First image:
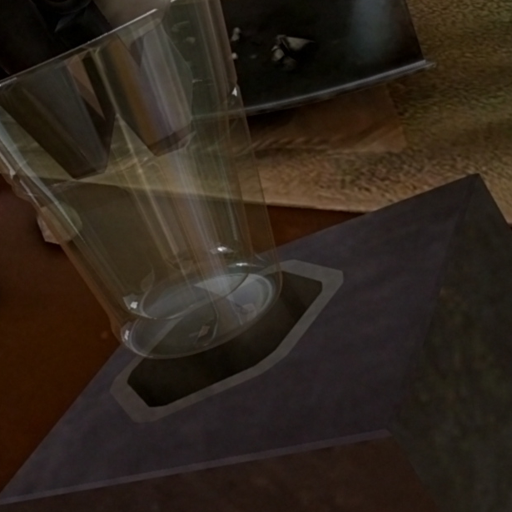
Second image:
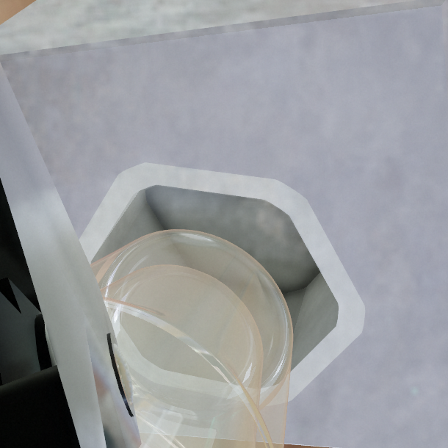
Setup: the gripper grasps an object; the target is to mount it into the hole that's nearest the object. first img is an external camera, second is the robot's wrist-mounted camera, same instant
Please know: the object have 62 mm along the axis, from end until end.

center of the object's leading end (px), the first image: [201, 312]
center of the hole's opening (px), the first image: [220, 334]
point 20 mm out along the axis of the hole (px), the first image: [168, 254]
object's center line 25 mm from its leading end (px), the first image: [155, 207]
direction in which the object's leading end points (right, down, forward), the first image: [0.41, 0.87, 0.27]
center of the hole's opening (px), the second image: [208, 292]
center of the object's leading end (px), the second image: [194, 320]
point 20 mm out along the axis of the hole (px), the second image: [176, 365]
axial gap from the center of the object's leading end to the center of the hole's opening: 0.0051 m
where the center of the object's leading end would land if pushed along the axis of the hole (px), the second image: [201, 303]
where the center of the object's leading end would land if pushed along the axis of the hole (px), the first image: [214, 331]

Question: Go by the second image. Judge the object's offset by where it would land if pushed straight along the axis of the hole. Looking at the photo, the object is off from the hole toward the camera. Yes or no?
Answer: No

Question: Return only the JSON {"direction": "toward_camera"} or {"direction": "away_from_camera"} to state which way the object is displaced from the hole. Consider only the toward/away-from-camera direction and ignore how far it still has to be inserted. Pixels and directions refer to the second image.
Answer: {"direction": "away_from_camera"}

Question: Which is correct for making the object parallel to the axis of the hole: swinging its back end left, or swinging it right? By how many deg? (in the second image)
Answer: 5° right

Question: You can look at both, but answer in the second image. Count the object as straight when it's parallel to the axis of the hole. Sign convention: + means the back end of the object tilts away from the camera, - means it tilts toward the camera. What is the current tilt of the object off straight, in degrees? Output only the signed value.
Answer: -10

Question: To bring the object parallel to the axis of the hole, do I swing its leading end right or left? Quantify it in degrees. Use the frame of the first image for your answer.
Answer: 8° right

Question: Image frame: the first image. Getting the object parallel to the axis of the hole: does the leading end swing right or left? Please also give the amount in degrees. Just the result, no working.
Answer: 8° right

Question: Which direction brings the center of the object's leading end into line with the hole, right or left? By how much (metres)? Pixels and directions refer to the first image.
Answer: 0.0007 m right
